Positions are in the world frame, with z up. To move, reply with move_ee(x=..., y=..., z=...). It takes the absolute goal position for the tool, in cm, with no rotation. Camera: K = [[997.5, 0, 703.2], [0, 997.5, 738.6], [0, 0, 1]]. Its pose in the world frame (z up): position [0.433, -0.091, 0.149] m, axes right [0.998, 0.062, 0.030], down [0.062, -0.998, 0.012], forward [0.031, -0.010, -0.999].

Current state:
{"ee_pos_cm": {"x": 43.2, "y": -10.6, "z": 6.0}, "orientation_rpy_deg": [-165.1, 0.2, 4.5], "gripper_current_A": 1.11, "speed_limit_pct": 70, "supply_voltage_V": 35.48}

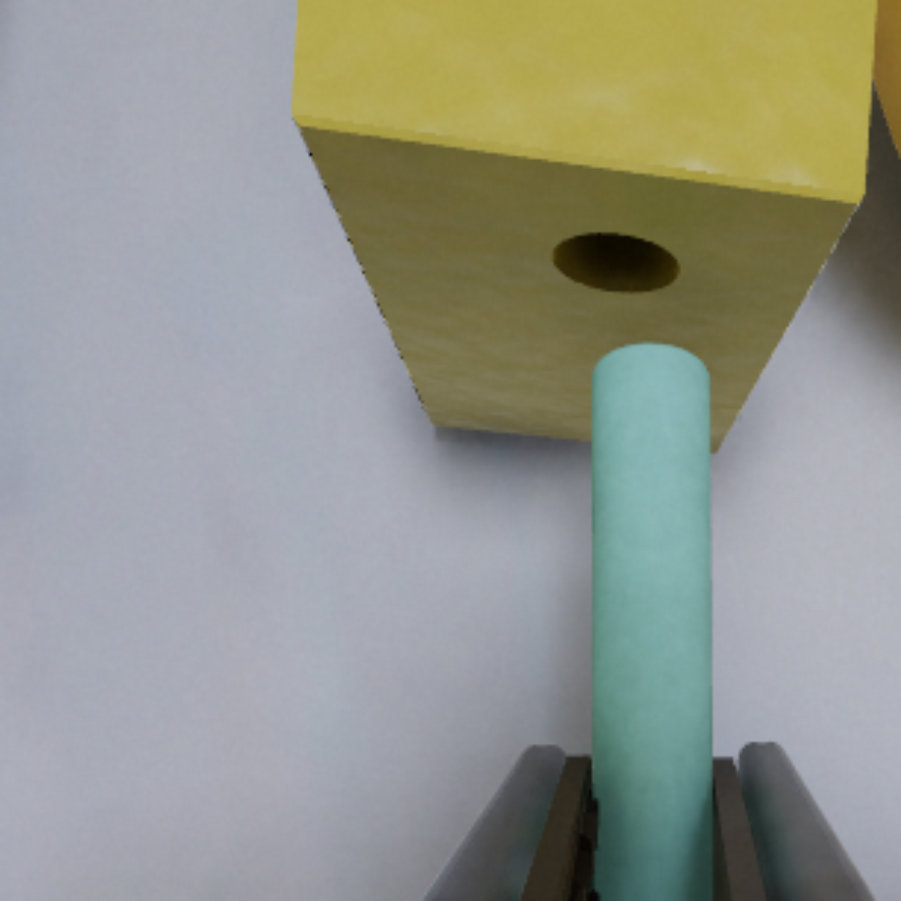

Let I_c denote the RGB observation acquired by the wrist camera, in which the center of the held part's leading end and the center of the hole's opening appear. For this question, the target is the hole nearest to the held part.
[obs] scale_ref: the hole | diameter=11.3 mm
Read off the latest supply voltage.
35.48 V
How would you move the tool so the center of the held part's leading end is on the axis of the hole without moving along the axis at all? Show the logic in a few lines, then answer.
Now at {"x": 43.2, "y": -10.6, "z": 6.0}
Move by {"x": -0.4, "y": 0.0, "z": 0.2}
x: 43.2 - 0.4 = 42.8
y: -10.6 + 0.0 = -10.6
z: 6.0 + 0.2 = 6.2
Answer: move_ee(x=42.8, y=-10.6, z=6.2)
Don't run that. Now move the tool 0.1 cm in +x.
move_ee(x=43.3, y=-10.6, z=6.0)
